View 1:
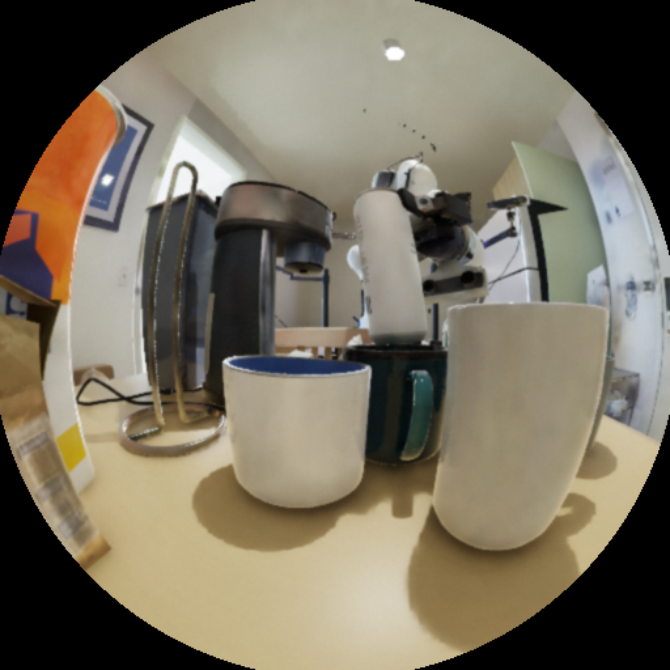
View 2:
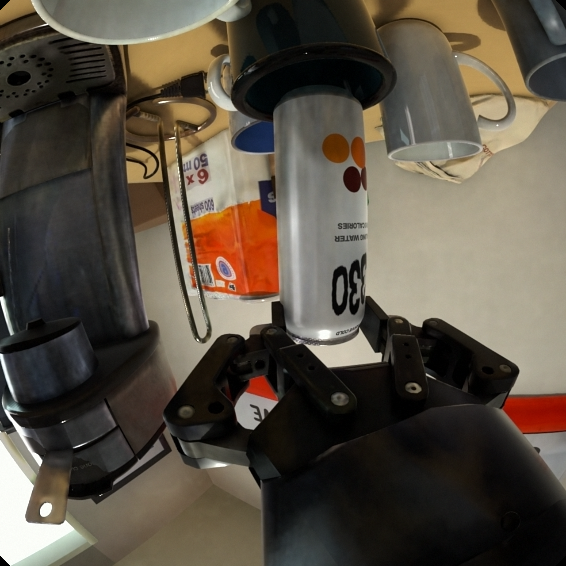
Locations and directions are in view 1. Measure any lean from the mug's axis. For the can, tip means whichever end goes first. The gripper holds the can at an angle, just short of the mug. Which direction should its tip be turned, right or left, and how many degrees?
Left, 5 degrees
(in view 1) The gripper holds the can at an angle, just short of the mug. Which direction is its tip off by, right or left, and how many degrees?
Right, 5 degrees
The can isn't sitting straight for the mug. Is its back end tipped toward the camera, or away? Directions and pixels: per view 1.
Away
